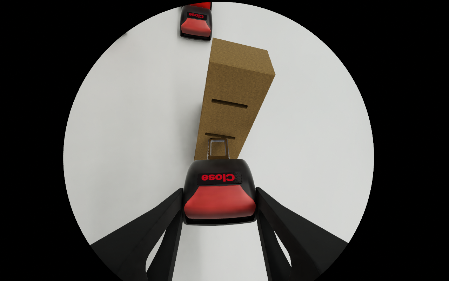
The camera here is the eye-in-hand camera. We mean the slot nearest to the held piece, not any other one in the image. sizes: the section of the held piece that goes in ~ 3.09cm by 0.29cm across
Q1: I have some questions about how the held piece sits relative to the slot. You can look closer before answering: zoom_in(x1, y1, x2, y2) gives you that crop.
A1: zoom_in(120, 121, 280, 281)
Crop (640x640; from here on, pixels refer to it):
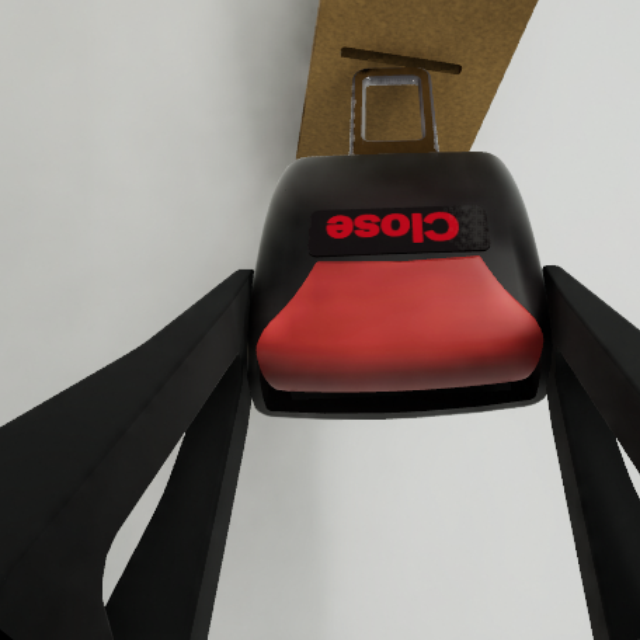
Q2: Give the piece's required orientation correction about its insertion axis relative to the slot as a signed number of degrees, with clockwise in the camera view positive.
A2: 12°
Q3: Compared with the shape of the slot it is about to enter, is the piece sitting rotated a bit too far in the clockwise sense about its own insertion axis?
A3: No
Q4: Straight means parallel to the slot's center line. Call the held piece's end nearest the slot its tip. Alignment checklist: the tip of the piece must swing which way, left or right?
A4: right
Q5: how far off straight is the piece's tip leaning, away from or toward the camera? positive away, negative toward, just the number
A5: +12°
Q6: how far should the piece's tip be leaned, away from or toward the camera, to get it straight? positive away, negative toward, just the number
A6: -12°
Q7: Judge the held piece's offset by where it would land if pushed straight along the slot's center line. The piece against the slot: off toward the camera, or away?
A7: away
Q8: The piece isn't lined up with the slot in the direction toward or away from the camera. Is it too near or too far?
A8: Too far
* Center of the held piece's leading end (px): (391,70)
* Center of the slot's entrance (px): (401,60)
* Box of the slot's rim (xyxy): [340, 47, 461, 73]
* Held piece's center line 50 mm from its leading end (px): (396,216)
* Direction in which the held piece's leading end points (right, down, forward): [-0.05, -0.60, 0.80]
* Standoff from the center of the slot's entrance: 0.26 cm
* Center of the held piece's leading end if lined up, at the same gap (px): (401,68)
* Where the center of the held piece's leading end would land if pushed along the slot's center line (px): (391,63)
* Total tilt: 12 deg
